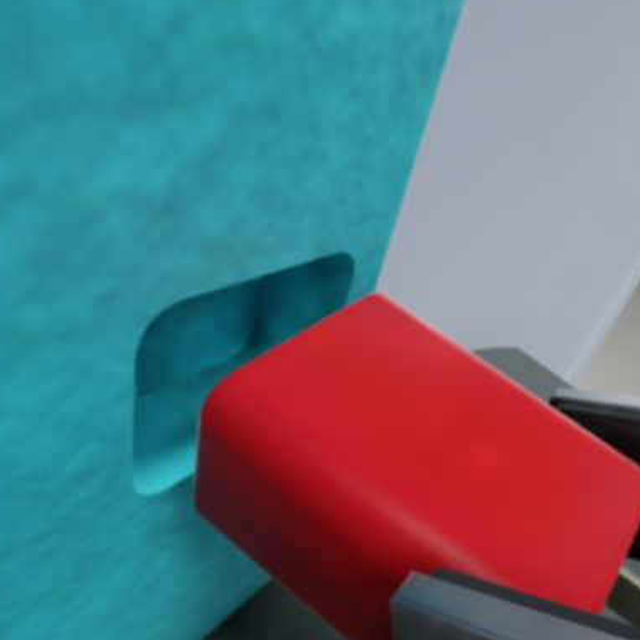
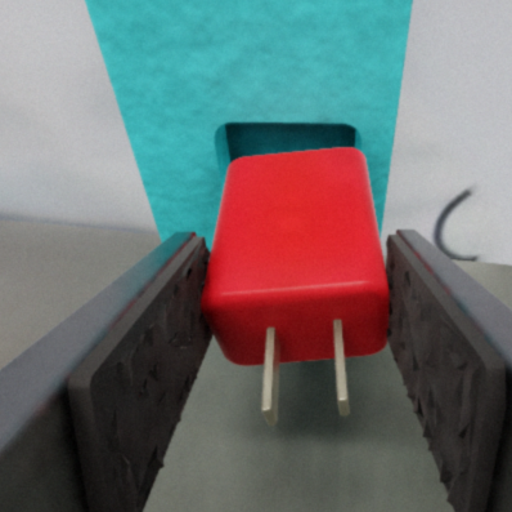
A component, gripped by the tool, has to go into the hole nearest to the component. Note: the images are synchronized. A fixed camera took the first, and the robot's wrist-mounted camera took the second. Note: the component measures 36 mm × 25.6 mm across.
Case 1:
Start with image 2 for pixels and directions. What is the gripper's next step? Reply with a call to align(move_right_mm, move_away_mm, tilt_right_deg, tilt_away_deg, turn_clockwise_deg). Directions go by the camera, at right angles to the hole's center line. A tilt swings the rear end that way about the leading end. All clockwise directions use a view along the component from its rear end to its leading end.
align(-3.2, -3.0, -1, -4, 7)
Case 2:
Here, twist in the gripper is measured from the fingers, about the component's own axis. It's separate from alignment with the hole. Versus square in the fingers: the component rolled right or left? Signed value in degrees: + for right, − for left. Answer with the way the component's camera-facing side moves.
-7
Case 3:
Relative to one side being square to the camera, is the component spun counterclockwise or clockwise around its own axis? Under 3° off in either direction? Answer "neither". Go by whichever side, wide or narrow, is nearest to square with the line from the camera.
counterclockwise
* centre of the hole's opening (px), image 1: (254, 368)
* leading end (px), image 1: (288, 394)
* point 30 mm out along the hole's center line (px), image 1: (439, 494)
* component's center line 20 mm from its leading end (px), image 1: (401, 480)
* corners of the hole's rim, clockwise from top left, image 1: (135, 313), (362, 245), (319, 397), (131, 509)
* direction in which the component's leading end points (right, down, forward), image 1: [-0.79, -0.59, 0.20]
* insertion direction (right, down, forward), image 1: [-0.80, -0.54, 0.25]
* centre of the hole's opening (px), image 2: (290, 171)
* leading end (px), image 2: (301, 189)
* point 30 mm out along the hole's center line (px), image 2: (285, 242)
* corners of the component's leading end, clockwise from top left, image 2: (224, 155), (364, 142), (367, 217), (246, 229)
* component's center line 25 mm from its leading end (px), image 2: (300, 255)
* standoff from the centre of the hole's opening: 4.1 mm
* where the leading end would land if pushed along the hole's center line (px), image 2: (301, 181)
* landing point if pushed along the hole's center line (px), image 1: (266, 379)
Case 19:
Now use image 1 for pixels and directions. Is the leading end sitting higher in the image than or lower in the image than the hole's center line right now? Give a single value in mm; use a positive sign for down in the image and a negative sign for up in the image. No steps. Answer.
+0.4
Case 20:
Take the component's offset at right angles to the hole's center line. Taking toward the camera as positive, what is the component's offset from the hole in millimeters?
-4.4 mm
